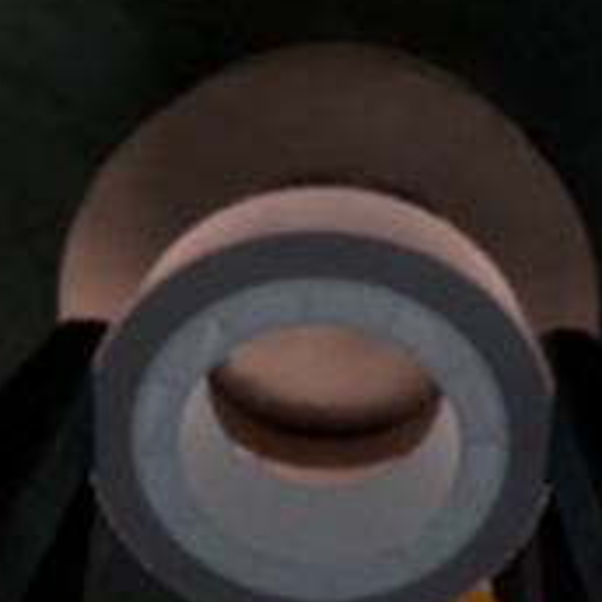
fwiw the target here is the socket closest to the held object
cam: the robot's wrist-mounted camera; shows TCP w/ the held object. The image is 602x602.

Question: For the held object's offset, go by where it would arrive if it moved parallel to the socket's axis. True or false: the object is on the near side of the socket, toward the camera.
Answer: True

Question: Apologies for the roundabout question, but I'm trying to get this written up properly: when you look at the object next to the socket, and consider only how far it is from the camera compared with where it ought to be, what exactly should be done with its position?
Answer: Move it farther from the camera
